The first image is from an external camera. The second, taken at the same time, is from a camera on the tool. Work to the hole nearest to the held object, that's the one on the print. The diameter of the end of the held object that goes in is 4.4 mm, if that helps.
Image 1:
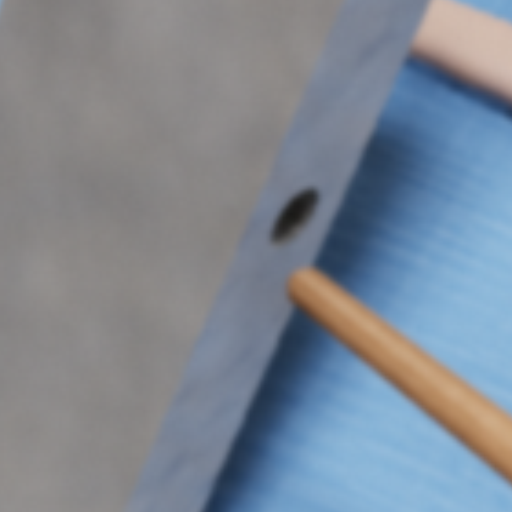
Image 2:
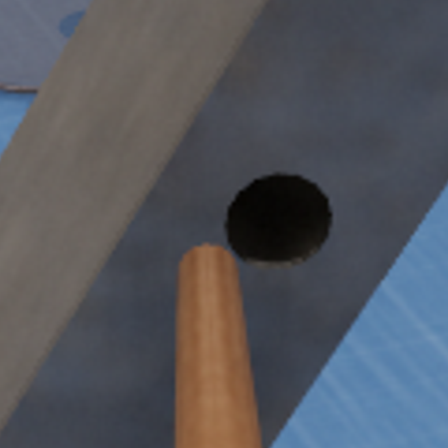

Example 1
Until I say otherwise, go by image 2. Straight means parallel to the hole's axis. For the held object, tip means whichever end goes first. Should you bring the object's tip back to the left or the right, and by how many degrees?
The left, 4.9°
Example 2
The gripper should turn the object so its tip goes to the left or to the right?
So the tip goes to the left.
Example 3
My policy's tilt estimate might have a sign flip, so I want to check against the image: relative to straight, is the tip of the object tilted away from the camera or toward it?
The tip is tilted away from the camera.
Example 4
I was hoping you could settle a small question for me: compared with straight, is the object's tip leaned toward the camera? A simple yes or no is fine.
No
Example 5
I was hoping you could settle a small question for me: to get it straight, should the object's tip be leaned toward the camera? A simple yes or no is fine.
Yes
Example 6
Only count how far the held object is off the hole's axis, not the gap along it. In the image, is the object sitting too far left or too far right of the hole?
Left
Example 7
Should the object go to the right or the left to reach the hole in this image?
The right
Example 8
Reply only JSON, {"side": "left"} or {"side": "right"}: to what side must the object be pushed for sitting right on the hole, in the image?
{"side": "right"}
